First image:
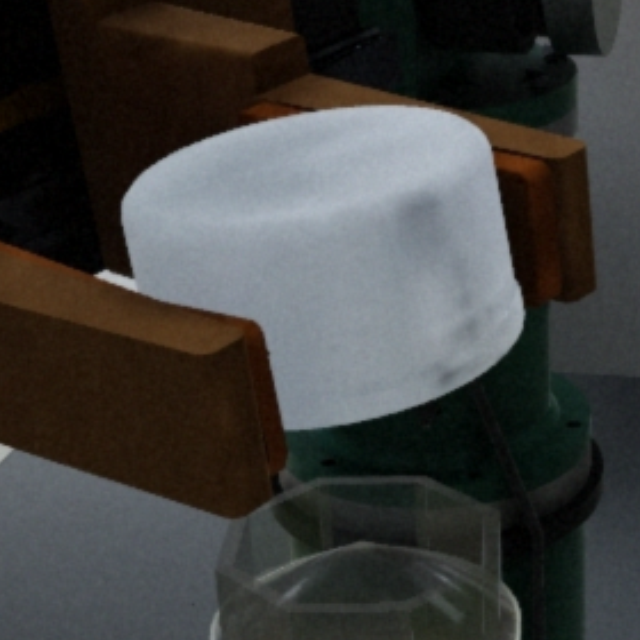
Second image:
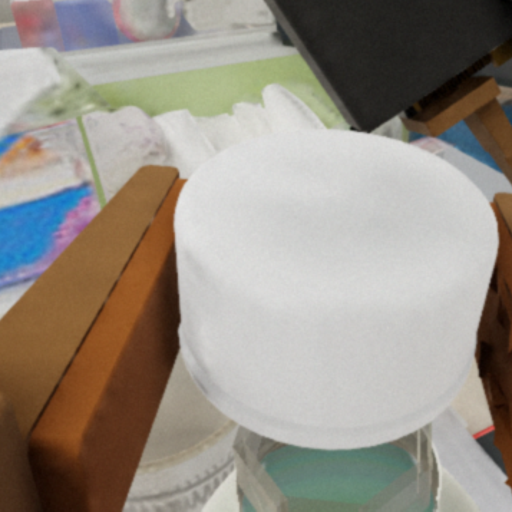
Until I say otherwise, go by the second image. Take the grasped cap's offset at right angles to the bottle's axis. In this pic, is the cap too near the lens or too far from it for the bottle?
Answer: Too near
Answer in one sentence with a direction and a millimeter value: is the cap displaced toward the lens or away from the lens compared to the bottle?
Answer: It is displaced 1.5 mm toward the lens.
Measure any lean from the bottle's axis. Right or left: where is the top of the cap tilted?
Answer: right
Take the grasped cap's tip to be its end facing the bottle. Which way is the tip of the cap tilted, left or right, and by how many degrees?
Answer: Left, 5.3 degrees
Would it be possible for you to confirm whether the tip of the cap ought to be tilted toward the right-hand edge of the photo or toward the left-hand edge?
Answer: It ought to be tilted toward the right-hand edge.
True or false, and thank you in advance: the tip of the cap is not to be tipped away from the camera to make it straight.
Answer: True
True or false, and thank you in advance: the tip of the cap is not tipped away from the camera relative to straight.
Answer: False
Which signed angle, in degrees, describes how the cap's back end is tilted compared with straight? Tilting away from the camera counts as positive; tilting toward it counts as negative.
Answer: -4.9°
